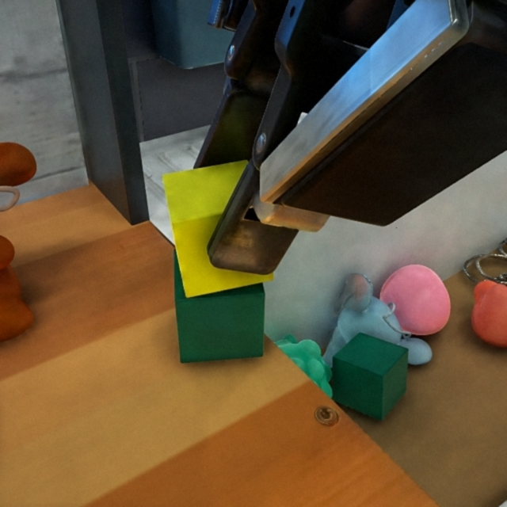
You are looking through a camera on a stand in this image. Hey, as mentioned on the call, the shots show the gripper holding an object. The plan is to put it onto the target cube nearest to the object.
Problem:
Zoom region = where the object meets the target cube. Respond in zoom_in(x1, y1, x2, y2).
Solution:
zoom_in(170, 180, 340, 350)
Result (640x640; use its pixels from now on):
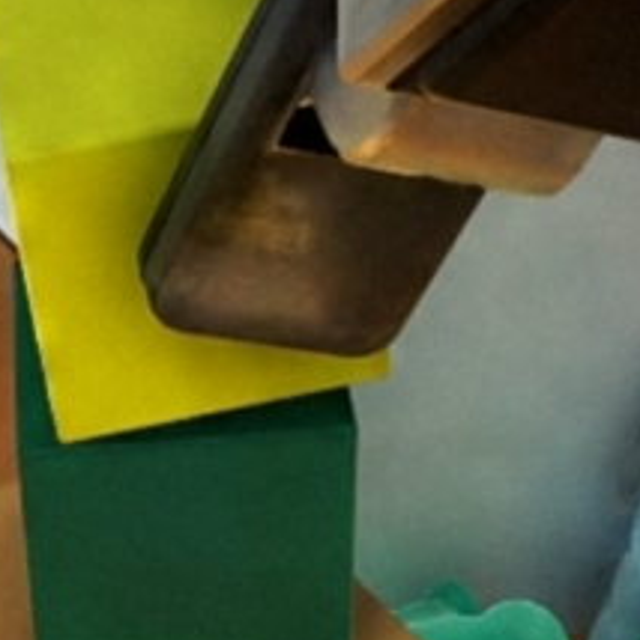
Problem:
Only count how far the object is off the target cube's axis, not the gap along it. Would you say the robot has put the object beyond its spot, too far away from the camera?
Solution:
Yes
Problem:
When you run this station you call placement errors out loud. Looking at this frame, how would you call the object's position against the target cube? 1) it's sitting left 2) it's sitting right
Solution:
2
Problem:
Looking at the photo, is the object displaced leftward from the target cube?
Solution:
No
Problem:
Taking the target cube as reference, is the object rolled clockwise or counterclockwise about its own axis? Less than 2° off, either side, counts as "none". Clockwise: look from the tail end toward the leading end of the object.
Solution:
Counterclockwise
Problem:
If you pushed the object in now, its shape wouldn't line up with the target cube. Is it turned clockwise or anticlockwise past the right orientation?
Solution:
It's turned anticlockwise past it.
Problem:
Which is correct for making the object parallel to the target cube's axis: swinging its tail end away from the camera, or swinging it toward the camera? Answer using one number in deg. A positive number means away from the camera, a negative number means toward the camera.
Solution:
1
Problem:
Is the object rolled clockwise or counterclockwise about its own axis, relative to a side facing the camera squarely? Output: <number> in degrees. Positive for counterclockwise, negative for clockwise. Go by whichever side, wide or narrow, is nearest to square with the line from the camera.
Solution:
6
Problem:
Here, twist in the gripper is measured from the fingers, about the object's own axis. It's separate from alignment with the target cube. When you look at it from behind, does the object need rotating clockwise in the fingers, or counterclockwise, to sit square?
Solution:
clockwise
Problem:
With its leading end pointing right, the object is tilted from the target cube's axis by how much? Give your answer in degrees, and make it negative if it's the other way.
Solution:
5
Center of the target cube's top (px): [176, 337]
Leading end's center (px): [197, 312]
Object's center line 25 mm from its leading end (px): [165, 76]
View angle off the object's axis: 52°
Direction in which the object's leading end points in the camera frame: [0.07, 0.79, 0.60]
